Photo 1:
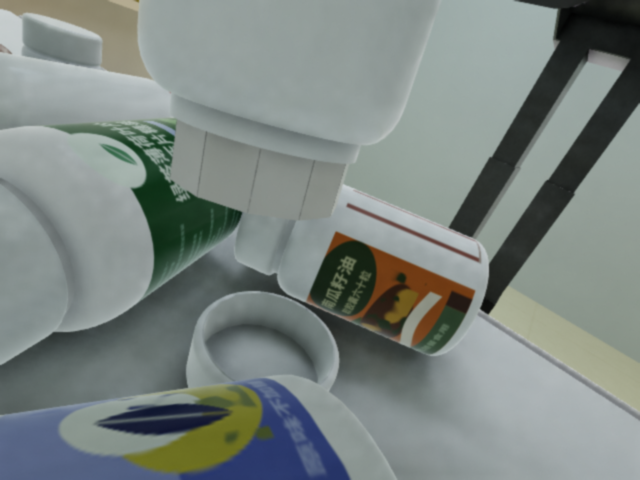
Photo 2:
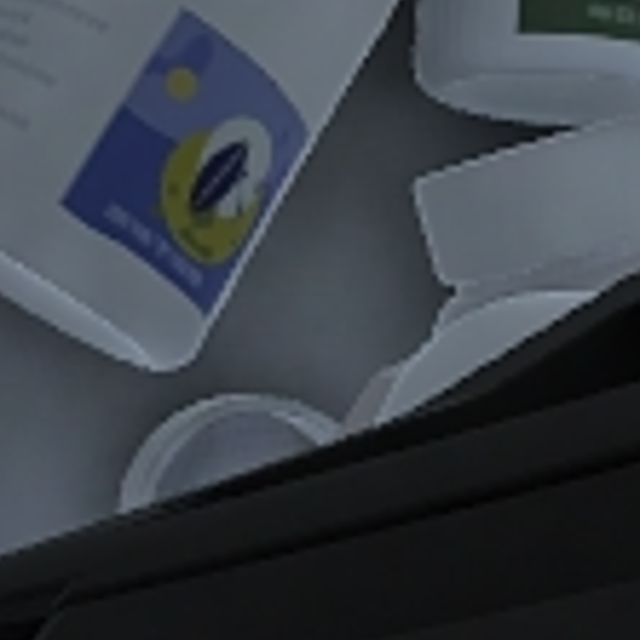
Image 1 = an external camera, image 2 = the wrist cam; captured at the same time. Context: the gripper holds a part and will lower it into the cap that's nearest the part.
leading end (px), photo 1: [257, 187]
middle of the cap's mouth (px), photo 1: [272, 336]
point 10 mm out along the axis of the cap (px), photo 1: [283, 308]
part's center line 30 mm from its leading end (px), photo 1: [291, 26]
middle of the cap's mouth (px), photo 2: [266, 532]
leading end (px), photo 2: [447, 483]
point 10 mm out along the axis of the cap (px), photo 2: [289, 540]
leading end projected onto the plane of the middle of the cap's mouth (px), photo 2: [332, 461]
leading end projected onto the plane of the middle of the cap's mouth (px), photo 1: [216, 327]
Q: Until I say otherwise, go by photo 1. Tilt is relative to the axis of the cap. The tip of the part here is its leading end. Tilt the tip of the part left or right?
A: Left
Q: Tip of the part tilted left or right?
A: Right
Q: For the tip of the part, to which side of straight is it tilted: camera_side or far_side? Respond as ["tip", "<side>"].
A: ["tip", "camera_side"]
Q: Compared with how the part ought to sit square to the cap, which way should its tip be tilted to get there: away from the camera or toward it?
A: Away from the camera
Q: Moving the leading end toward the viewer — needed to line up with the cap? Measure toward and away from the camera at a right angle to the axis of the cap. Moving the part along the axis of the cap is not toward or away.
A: no
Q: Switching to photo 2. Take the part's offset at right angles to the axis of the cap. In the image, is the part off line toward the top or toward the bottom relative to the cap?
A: Toward the top
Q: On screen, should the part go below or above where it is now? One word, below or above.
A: below
